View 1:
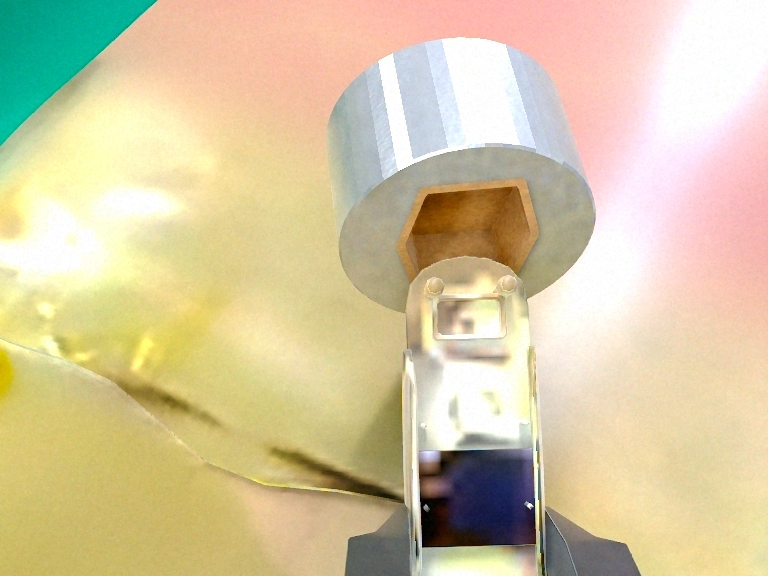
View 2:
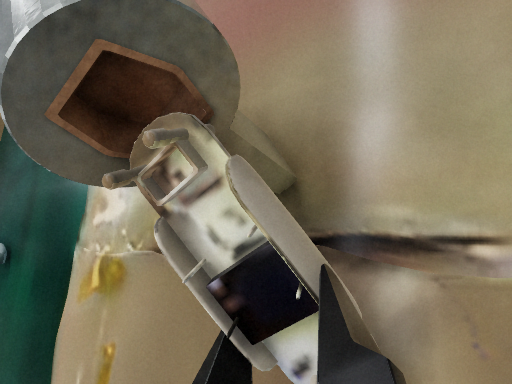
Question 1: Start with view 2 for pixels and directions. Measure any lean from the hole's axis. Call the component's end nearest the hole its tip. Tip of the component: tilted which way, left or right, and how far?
16° to the left
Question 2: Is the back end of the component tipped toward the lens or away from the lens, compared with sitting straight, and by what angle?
Away from the lens, 29°
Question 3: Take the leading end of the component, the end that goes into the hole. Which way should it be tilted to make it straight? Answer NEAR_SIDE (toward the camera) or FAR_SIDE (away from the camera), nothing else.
FAR_SIDE
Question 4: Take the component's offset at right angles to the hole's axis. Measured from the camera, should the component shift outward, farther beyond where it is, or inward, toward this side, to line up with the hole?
Inward
